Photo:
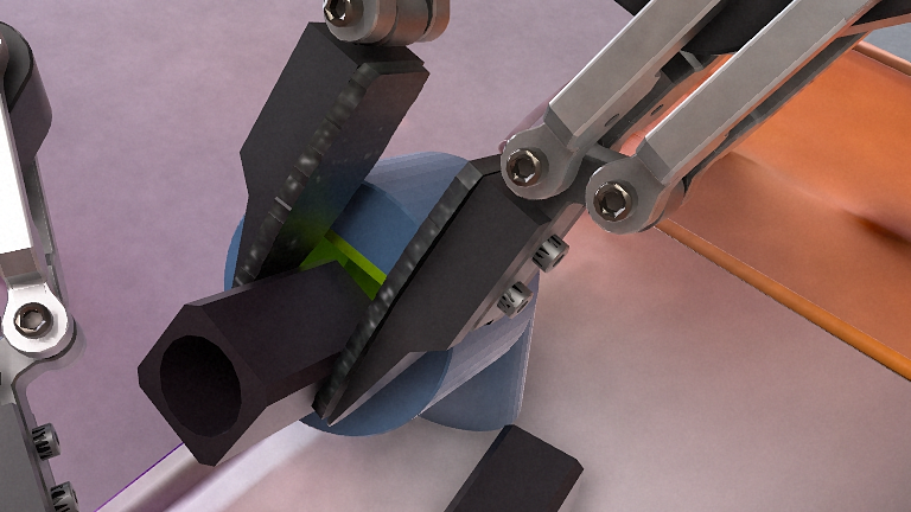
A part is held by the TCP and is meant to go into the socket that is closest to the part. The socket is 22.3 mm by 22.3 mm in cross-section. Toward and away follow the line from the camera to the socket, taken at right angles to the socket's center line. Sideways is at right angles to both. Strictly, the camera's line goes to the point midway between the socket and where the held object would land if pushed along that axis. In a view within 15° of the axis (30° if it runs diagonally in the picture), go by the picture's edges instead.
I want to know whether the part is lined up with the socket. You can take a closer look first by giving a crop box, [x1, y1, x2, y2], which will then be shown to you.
[150, 140, 510, 500]
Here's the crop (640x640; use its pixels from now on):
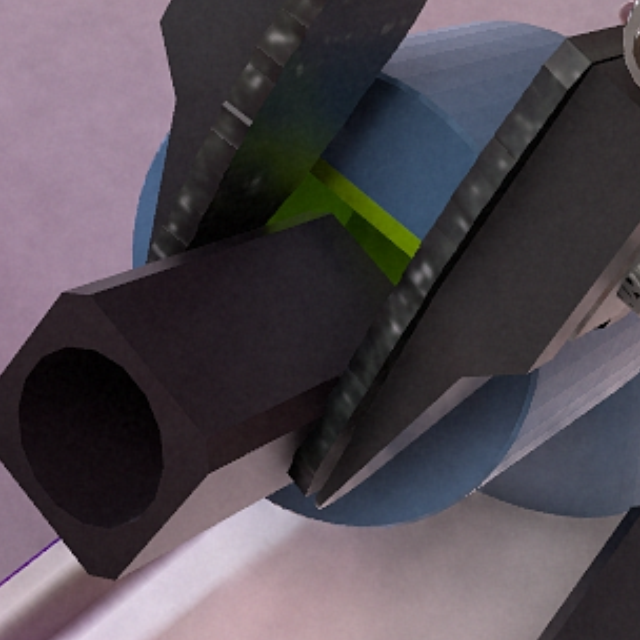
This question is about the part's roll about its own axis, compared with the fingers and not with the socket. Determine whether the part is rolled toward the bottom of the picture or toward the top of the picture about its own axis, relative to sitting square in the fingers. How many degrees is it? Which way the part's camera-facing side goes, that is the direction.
6° down
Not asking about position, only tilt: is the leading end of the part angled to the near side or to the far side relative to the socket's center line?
Near side
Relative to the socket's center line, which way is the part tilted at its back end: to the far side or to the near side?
Far side
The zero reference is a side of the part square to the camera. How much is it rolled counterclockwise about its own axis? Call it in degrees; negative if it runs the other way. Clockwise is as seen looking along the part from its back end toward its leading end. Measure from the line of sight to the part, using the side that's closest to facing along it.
+20
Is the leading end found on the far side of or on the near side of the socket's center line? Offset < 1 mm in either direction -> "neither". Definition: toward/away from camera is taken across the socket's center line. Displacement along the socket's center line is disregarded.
Near side
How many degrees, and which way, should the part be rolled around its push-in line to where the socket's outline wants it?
10° counterclockwise.
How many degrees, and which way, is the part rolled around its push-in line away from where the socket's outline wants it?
10° clockwise.
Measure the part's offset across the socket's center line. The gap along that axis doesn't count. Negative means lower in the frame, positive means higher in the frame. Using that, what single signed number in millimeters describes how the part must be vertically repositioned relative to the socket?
+3.6 mm
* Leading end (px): (338, 328)
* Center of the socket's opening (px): (322, 299)
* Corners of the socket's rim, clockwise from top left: (292, 158), (445, 285), (351, 437), (208, 311)
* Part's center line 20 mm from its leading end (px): (222, 379)
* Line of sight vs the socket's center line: 36°
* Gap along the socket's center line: 1.5 mm
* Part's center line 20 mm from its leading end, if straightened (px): (227, 379)
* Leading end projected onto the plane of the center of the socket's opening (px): (345, 324)
